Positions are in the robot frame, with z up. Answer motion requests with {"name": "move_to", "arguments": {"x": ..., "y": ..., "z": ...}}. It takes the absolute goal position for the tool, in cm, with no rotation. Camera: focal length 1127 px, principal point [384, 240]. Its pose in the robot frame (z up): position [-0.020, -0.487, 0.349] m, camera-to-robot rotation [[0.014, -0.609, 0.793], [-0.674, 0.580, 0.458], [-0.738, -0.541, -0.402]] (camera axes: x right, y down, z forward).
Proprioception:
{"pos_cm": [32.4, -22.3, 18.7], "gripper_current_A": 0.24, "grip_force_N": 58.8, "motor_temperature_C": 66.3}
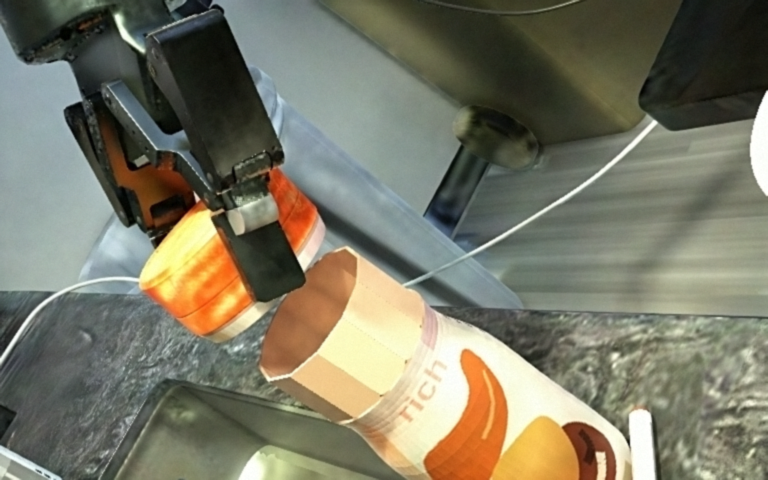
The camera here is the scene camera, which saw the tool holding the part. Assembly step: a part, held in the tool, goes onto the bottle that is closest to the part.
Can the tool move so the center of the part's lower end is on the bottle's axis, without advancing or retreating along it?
{"name": "move_to", "arguments": {"x": 31.8, "y": -22.6, "z": 18.7}}

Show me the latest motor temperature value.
66.3 C

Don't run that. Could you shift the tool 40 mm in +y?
{"name": "move_to", "arguments": {"x": 32.4, "y": -18.3, "z": 18.7}}
